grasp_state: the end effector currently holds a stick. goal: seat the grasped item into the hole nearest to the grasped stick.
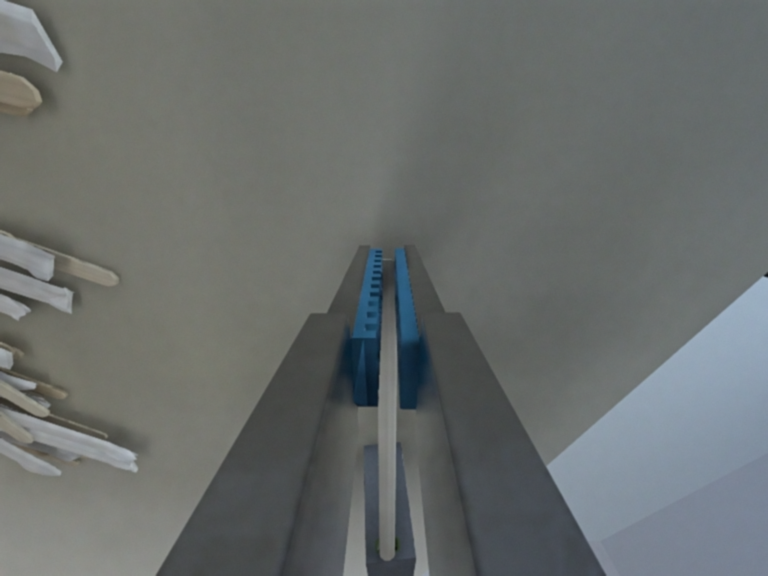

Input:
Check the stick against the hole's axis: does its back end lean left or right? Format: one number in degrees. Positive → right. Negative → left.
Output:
0.8
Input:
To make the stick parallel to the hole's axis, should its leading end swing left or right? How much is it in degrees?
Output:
right, 0.8 deg
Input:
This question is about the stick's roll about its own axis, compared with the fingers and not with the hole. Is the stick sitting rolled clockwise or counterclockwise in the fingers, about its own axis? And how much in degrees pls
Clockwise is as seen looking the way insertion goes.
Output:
counterclockwise, 0.8 deg
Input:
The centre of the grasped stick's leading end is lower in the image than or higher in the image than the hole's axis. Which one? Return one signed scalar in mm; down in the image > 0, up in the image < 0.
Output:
5.8
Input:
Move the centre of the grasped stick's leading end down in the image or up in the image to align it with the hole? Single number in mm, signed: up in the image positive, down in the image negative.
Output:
5.8
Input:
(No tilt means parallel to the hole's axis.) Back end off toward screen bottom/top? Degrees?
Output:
Toward screen top, 17.2°
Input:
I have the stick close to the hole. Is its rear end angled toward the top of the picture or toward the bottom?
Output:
Top
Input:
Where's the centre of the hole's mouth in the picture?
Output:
x=387, y=544
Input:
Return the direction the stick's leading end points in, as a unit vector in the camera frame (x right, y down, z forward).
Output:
[0.00, 0.97, 0.26]
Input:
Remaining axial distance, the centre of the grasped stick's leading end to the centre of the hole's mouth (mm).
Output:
Hard to tell from nearly end-on: about 0 to 17 mm. A side view would help.
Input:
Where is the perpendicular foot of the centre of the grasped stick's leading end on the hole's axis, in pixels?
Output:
x=387, y=542
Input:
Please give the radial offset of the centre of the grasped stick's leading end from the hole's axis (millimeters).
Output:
5.8 mm
